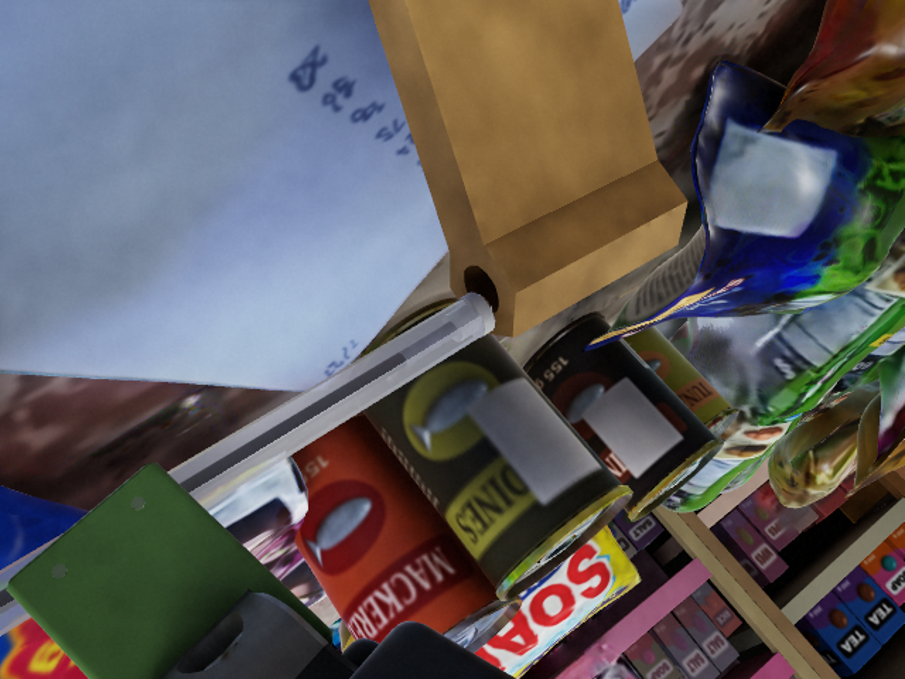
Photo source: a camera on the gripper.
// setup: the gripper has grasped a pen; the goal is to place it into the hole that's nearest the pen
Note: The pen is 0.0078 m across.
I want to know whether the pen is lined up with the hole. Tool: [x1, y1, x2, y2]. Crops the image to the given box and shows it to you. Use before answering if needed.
[340, 190, 550, 400]
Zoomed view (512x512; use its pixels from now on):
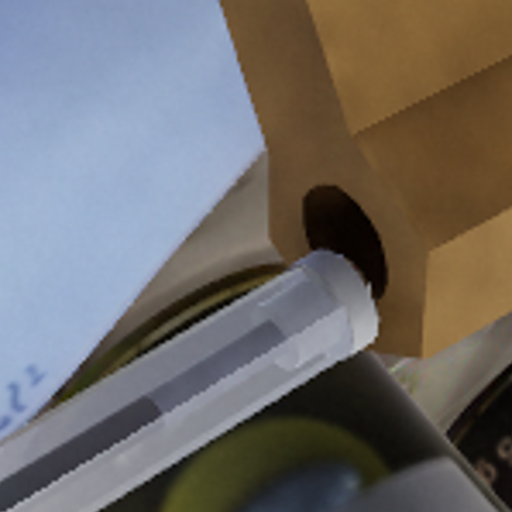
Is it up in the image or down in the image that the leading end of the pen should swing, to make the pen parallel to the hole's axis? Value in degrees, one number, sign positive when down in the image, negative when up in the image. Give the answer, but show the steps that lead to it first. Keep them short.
Leading end at [349, 293]
20 mm back along its center line: [128, 426]
If it were straight, that would be at [124, 413]
The difference has a component of 13.6 px down in the image
At about 14.73 px/mm, that's 13.6 / 14.73 = 0.9 mm
Its tail end leans asin(0.9 / 20) = 3° that way, so its leading end points up in the image
=> 3
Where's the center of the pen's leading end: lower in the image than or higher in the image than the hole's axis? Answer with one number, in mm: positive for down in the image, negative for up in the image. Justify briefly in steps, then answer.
Leading end at [349, 293], hole at [344, 244]
Gap along the axis ≈ 0.6 mm
Pushed straight in, it lands at [355, 289]
Its miss has a component of 45.1 px down in the image
Scale that way ≈ 13.87 px/mm
Offset = 45.1 / 13.87 = 3.3 mm
=> 3.3
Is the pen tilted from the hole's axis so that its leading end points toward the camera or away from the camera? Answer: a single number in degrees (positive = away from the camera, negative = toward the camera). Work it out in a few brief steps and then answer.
Leading end at [349, 293]
20 mm back along its center line: [128, 426]
If it were straight, that would be at [124, 413]
The difference has a component of 2.0 px away from the camera
At about 5.74 px/mm, that's 2.0 / 5.74 = 0.3 mm
Its tail end leans asin(0.3 / 20) = 1° that way, so its leading end points toward the camera
=> -1
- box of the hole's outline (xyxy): [302, 183, 387, 304]
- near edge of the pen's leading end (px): [373, 281]
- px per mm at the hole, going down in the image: 13.9
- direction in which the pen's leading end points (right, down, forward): [0.76, -0.47, 0.44]
